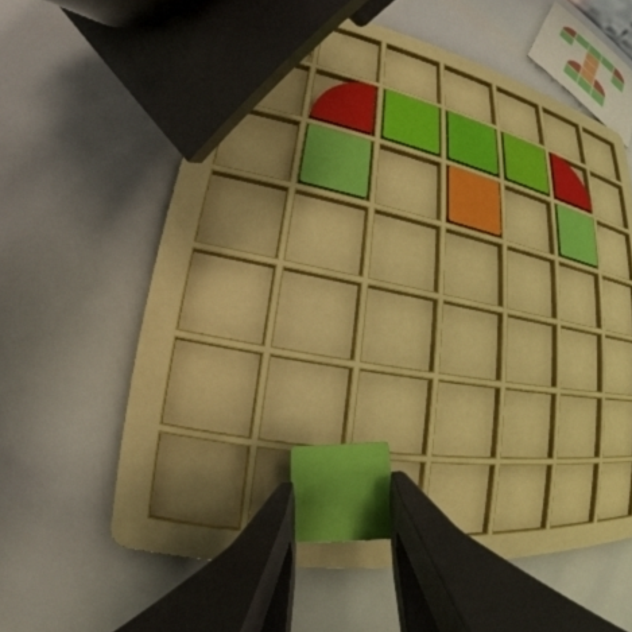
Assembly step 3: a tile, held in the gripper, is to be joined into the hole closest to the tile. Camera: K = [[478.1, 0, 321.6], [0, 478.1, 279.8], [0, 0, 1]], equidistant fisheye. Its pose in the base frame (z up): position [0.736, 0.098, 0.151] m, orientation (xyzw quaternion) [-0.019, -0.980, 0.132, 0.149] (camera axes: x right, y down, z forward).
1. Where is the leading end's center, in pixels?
(341, 494)
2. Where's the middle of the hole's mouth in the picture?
(296, 493)
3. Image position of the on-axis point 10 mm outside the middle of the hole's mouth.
(304, 499)
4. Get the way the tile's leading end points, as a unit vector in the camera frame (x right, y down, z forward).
[0.10, 0.54, 0.83]
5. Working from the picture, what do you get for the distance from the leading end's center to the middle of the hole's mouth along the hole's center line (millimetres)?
26.7 mm
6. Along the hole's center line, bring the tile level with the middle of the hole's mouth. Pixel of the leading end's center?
(313, 480)
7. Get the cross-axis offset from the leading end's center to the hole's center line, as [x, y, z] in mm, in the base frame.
[5.6, 3.6, 0.0]
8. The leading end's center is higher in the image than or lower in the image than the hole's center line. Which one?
Higher
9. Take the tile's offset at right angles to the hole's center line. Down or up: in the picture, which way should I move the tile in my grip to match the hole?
down
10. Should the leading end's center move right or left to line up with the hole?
Left
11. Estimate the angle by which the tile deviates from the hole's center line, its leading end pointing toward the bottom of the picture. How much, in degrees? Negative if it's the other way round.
17
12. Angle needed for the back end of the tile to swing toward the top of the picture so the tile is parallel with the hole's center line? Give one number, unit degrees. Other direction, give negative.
-17
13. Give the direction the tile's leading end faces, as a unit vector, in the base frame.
[-0.34, 0.32, -0.88]
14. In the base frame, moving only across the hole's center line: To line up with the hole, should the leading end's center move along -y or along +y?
+y
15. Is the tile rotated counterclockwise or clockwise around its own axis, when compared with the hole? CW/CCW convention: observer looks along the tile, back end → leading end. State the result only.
Counterclockwise
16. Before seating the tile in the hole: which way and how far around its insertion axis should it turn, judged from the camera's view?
clockwise 7°
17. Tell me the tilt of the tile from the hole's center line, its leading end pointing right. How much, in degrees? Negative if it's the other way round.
22
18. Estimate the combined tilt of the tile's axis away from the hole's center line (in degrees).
28°
